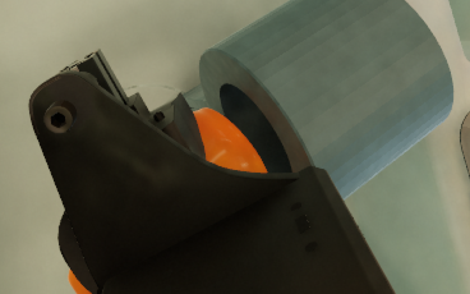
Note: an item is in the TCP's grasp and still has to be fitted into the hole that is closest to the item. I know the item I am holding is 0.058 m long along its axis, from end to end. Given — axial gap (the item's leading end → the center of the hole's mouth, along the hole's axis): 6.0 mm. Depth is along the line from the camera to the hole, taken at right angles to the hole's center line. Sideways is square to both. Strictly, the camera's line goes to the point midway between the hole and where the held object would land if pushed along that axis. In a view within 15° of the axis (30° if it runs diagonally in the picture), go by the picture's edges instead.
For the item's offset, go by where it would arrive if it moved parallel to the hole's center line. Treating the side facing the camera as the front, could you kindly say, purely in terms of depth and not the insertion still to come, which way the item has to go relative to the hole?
Toward the front
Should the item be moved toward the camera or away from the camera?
toward the camera
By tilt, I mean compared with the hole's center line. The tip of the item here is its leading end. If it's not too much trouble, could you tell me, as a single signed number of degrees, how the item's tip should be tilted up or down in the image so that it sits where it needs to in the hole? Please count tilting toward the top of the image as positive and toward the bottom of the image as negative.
-7°
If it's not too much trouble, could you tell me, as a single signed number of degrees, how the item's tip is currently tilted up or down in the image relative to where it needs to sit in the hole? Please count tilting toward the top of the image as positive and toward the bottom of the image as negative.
+7°
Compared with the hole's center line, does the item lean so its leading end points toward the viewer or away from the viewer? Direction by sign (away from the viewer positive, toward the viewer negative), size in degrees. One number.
2
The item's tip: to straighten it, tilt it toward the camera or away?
Toward, by 2°.
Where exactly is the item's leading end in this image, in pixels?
(235, 146)
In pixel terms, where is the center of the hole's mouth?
(254, 135)
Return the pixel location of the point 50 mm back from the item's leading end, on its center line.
(100, 267)
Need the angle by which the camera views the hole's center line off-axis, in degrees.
71 degrees
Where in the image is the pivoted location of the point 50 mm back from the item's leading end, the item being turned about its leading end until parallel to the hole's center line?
(87, 247)
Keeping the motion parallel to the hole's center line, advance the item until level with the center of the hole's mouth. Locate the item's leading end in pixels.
(251, 135)
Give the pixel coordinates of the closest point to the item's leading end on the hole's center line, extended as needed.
(238, 146)
